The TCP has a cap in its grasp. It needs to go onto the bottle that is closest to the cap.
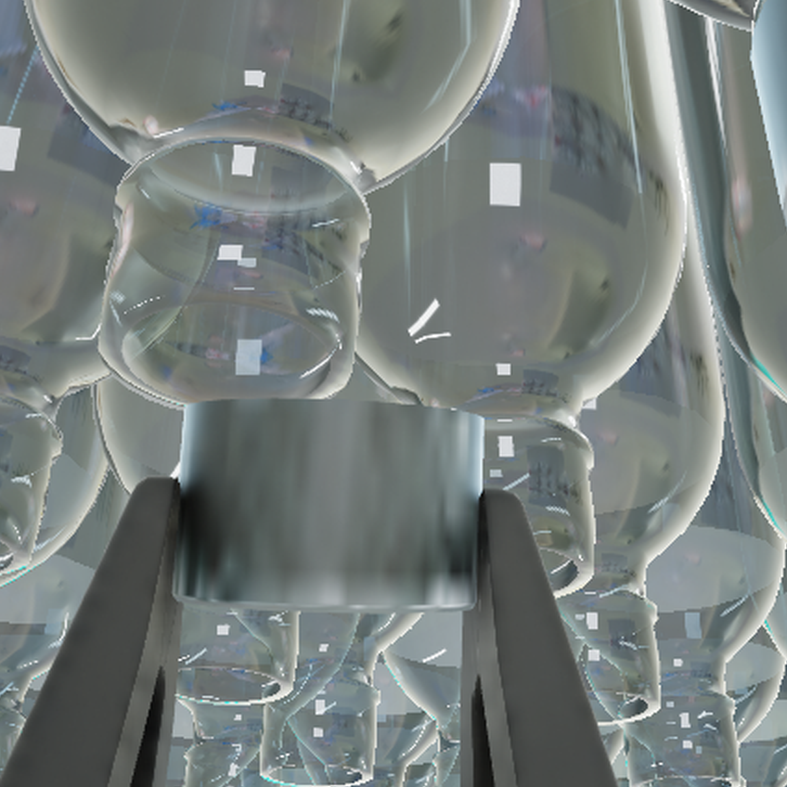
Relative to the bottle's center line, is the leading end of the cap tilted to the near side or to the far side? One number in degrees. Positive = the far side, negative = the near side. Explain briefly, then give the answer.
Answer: If it were straight, the cap would be seen about 63° from end-on
It's seen about 85° from end-on
Its back end leans 85 - 63 = 22° to the far side, so its leading end points to the near side
Final answer: -22

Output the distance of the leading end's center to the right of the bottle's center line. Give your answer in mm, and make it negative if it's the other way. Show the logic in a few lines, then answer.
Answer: Leading end at (335, 414), bottle at (226, 360)
Gap along the axis ≈ 5.5 mm
Pushed straight on, it lands at (338, 364)
Its miss has a component of 111.6 px right
Scale that way ≈ 10.39 px/mm
Offset = 111.6 / 10.39 = 10.7 mm
Final answer: 10.7

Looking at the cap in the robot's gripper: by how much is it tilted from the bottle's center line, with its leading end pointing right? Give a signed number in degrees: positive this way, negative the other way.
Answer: -2

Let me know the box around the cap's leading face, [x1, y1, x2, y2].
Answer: [186, 398, 481, 428]

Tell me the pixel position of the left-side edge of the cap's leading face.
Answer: (184, 408)

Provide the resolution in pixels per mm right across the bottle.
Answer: 10.5

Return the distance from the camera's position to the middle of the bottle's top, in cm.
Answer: 11.9 cm

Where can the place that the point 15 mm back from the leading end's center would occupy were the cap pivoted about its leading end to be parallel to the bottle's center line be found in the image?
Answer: (326, 569)

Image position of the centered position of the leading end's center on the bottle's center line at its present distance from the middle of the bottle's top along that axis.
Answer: (220, 410)
